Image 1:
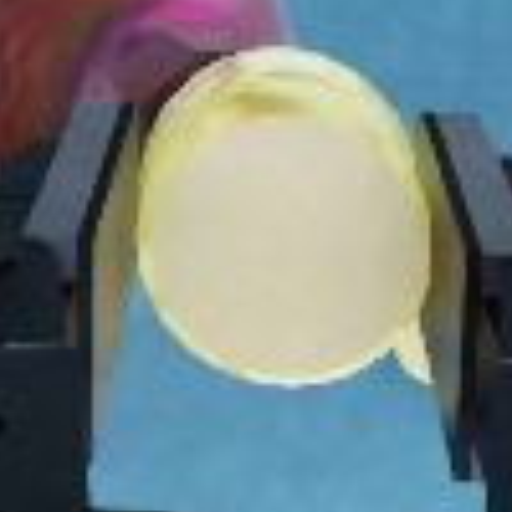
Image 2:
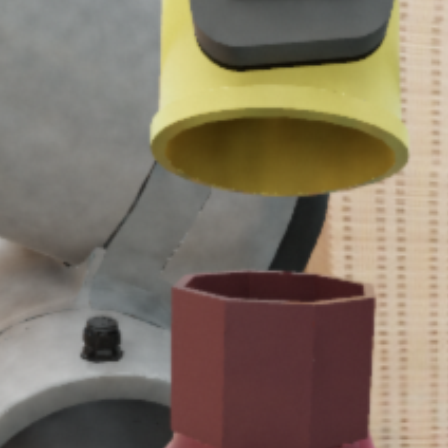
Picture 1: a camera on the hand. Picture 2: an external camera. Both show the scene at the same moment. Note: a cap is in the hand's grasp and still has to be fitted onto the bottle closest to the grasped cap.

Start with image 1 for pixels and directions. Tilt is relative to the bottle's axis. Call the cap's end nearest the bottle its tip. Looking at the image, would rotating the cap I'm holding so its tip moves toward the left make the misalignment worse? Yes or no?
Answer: No
